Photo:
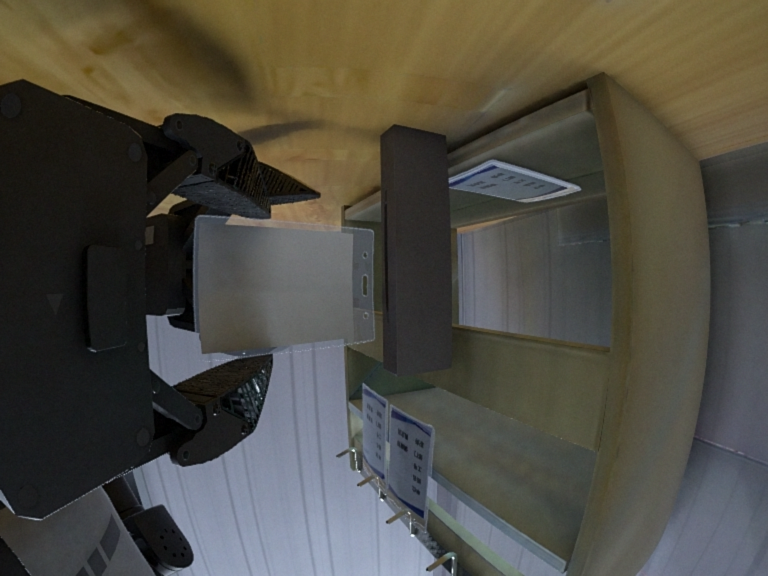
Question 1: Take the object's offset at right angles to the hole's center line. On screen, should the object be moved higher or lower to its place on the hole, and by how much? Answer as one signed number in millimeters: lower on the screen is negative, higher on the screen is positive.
+20 mm

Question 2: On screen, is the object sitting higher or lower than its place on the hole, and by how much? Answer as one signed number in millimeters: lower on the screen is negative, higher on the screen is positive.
-20 mm

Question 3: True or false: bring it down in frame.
False

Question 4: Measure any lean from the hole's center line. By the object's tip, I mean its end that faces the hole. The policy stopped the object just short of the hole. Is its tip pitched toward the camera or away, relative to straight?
Its tip is pitched away from the camera.

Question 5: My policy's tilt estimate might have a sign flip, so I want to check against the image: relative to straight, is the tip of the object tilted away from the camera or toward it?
The tip is tilted away from the camera.

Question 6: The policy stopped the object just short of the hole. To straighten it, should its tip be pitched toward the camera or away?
Its tip should be pitched toward the camera.
